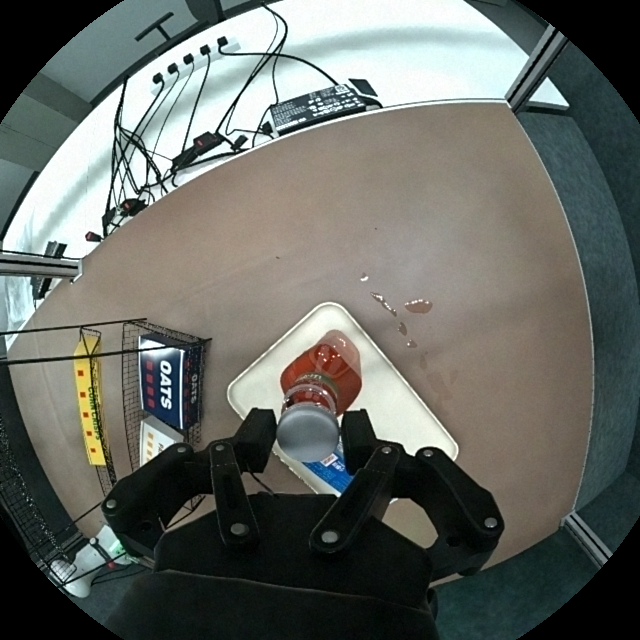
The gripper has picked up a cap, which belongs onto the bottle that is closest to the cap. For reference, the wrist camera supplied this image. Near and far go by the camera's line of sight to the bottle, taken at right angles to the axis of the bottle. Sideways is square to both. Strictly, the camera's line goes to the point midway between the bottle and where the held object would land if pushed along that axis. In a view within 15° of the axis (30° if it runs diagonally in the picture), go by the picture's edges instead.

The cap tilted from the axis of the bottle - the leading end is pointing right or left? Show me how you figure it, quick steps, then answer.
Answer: Leading end at [308, 429]
10 mm back along its center line: [307, 437]
If it were straight, that would be at [305, 436]
The difference has a component of 2.0 px right
At about 1.64 px/mm, that's 2.0 / 1.64 = 1.2 mm
Its rear end leans asin(1.2 / 10) = 7° that way, so its leading end points left
=> left
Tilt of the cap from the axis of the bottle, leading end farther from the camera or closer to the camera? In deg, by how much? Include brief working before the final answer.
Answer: Leading end at [308, 429]
10 mm back along its center line: [307, 437]
If it were straight, that would be at [305, 436]
The difference has a component of 0.0 px farther from the camera
At about 1.37 px/mm, that's 0.0 / 1.37 = 0.0 mm
Its rear end leans asin(0.0 / 10) = 0° that way
=> 0°
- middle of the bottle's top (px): [304, 416]
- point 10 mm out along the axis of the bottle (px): [302, 422]
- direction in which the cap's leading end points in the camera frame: [0.02, -0.10, 1.00]
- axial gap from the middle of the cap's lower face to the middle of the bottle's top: 17.0 mm
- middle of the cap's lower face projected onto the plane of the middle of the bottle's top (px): [312, 419]
